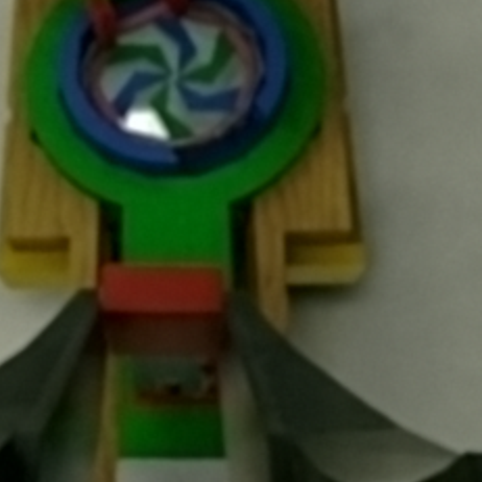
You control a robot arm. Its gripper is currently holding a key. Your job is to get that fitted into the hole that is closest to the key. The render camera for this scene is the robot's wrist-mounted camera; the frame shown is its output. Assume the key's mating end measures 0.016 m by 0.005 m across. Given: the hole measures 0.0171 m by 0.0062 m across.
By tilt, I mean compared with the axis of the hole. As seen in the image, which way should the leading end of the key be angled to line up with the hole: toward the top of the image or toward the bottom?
top
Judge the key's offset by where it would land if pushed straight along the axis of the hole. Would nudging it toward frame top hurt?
No
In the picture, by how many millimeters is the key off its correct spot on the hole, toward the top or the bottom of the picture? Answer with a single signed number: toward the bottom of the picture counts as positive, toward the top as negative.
+2.2 mm
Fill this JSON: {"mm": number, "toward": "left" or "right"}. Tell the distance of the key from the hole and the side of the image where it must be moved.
{"mm": 2.1, "toward": "right"}
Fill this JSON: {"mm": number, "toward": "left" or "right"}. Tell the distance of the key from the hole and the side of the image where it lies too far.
{"mm": 2.1, "toward": "left"}
